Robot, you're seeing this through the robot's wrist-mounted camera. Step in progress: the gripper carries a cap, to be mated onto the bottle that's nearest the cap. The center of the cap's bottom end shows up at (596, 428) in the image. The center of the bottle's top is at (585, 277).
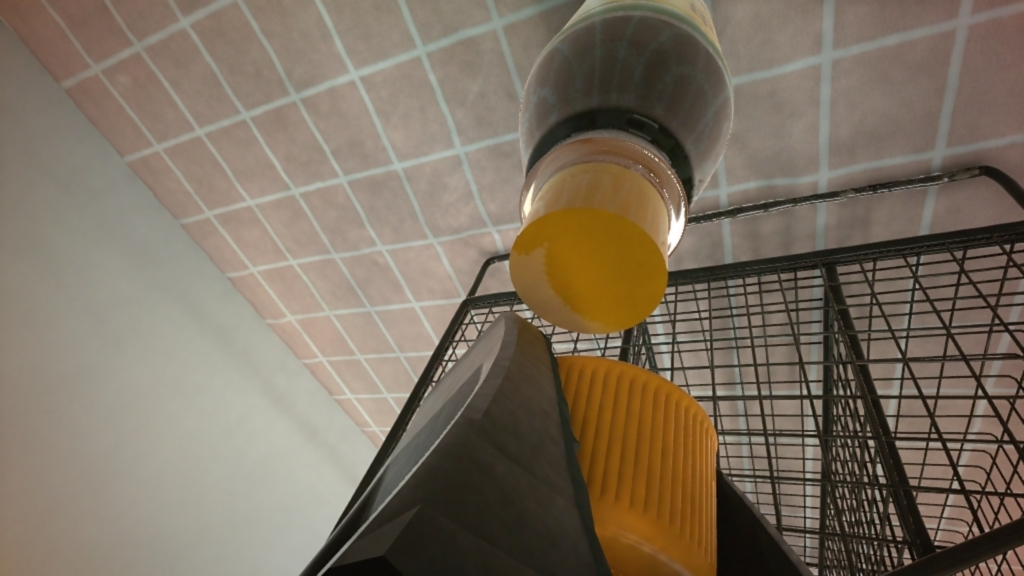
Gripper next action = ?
Shift the cap 5.8 mm left and 11.7 mm closer to the camera. Then push it straight on.
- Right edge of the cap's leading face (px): (712, 456)
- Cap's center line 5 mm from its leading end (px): (591, 459)
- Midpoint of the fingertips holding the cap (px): (568, 442)
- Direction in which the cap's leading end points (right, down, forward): [0.27, -0.64, 0.72]
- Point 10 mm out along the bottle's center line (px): (575, 318)
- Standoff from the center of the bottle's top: 19.3 mm
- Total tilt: 1 deg
